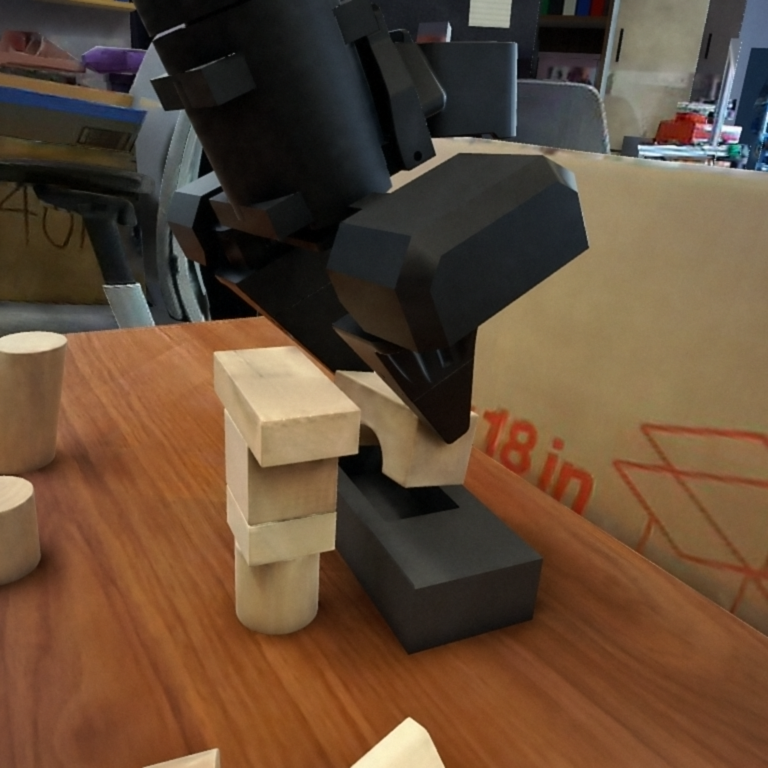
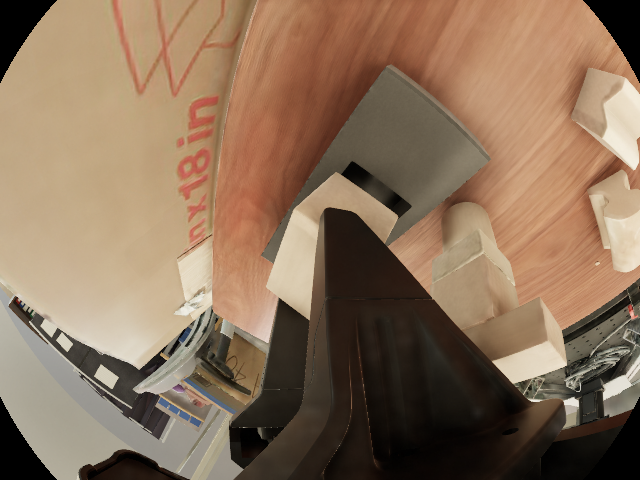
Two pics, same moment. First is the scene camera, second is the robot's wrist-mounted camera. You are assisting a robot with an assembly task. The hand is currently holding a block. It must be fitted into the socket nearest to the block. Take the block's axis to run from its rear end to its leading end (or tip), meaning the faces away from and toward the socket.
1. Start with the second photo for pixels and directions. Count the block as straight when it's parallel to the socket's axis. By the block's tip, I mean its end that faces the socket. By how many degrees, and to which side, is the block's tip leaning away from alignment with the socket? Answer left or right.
11.4 degrees, right

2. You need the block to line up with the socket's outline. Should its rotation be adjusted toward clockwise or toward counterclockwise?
It should be adjusted toward clockwise.

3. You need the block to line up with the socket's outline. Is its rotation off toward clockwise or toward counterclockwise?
It's off toward counterclockwise.
